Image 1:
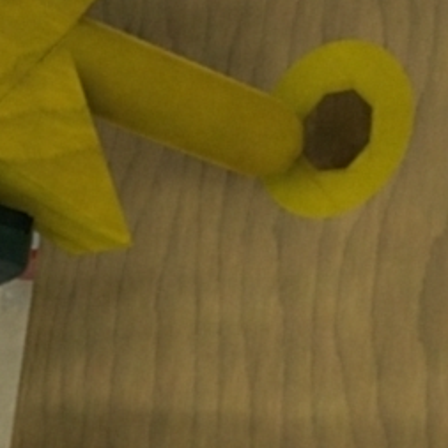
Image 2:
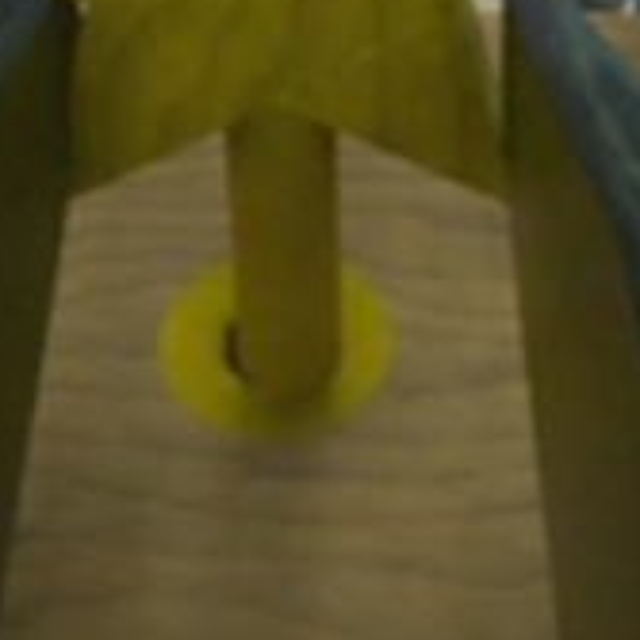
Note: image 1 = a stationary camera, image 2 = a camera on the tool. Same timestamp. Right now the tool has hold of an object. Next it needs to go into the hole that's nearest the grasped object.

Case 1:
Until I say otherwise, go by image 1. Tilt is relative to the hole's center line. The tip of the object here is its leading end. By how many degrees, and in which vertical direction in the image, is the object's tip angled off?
2° up
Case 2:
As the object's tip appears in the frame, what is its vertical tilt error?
Tip tilted up
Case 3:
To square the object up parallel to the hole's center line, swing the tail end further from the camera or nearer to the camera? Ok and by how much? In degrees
4 degrees nearer
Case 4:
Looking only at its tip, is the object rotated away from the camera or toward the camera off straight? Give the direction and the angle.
Toward the camera, 4°
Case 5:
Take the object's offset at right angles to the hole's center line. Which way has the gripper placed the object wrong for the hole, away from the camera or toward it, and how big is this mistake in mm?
Away from the camera, 4.3 mm.
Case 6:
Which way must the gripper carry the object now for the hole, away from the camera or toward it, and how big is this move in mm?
Toward the camera, 4.3 mm.
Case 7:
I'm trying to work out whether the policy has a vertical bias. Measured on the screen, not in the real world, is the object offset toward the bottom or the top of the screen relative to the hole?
Bottom
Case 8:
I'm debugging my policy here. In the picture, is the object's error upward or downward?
Downward
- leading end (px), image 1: (280,144)
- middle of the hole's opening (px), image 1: (330,127)
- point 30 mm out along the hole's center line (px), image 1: (173,51)
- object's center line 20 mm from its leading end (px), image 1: (169,99)
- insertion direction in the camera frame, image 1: [0.76, 0.29, 0.58]
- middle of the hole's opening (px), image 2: (275,337)
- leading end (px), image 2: (292,369)
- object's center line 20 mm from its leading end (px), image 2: (286,227)
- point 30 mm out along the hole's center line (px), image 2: (265,106)
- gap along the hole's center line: 2.2 mm
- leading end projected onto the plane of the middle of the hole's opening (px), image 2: (293,385)
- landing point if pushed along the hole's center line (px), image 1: (291,149)
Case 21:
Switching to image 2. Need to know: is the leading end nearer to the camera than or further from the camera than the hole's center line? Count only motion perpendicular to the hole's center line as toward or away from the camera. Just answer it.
nearer
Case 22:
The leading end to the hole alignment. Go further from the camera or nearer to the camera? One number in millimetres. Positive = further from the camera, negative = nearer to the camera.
6.1
